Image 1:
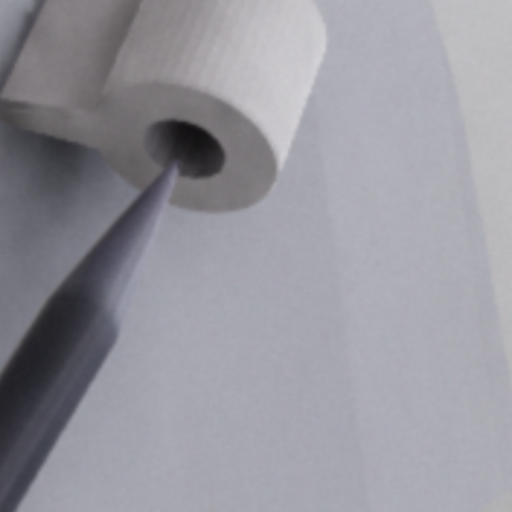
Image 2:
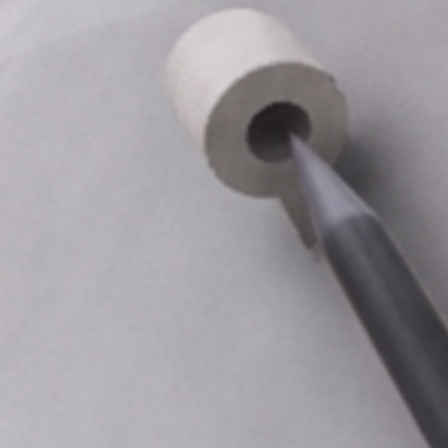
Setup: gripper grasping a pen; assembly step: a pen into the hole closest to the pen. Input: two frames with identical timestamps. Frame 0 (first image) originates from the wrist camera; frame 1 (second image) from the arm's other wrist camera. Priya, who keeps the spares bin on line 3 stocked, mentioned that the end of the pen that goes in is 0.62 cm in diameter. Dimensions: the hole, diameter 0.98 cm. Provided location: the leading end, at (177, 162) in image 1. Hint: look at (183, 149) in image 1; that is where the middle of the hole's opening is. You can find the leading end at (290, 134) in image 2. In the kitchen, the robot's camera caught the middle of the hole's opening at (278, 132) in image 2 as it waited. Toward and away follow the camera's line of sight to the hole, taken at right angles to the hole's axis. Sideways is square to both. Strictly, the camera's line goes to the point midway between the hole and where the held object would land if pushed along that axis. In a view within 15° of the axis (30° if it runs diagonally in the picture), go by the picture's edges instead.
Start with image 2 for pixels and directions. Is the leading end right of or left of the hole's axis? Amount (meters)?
right, 0.001 m
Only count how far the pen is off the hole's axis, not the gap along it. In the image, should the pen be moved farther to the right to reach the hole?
No
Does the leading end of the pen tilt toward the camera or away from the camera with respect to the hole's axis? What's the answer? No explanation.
toward
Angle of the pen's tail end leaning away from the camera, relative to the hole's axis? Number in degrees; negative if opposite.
5
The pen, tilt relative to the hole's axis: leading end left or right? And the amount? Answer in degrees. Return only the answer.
right, 5 degrees
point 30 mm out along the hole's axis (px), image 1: (99, 357)
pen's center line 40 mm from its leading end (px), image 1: (20, 422)
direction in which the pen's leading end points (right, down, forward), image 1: [0.42, -0.66, 0.62]
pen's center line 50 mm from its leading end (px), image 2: (429, 370)
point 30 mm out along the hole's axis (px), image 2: (359, 236)
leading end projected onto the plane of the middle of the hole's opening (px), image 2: (288, 132)
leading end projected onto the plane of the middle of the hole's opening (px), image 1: (179, 156)
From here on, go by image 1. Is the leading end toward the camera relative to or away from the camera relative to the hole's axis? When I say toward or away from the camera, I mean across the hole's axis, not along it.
away
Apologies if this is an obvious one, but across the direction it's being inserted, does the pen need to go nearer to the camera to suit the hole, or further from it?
nearer
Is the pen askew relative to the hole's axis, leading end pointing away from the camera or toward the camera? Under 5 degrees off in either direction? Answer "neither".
neither
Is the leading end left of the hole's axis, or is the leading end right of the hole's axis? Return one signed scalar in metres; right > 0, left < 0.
0.000
